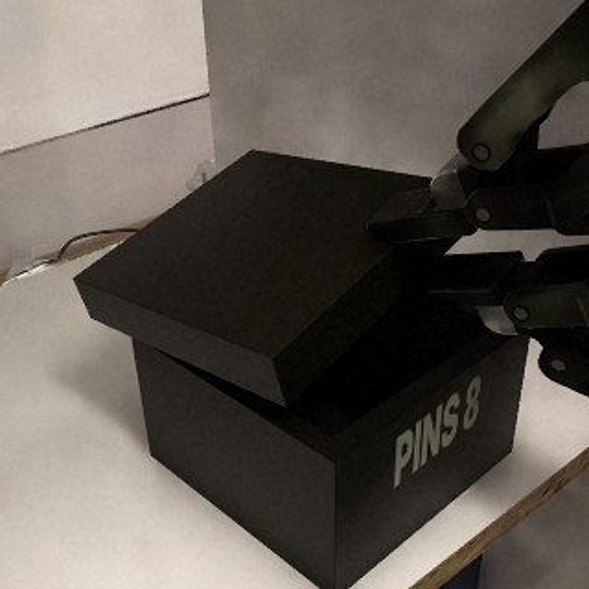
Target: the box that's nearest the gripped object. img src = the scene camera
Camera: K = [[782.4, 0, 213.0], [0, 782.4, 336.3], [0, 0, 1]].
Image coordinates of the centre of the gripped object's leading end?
(271, 276)
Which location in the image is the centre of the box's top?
(325, 328)
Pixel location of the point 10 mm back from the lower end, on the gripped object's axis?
(265, 253)
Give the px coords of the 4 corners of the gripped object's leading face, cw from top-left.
(89, 318), (261, 187), (468, 230), (287, 408)
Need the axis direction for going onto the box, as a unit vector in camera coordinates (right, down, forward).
[0.08, 0.84, 0.53]
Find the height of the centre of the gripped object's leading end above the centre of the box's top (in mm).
13.0 mm
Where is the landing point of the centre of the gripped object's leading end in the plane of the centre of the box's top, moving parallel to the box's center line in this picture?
(273, 306)
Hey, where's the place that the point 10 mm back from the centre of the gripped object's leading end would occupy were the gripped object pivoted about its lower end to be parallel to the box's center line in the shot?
(270, 251)
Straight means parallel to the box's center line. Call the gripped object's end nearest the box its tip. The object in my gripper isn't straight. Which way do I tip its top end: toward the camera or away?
Away from the camera.
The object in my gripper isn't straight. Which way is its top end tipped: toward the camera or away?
Toward the camera.
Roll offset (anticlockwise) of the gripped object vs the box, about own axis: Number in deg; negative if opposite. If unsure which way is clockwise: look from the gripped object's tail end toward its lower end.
4
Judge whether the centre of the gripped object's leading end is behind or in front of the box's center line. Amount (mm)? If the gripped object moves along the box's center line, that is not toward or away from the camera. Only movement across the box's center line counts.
behind, 16.0 mm
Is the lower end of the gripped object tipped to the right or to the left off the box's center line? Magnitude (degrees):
right, 10°
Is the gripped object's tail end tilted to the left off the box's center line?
yes
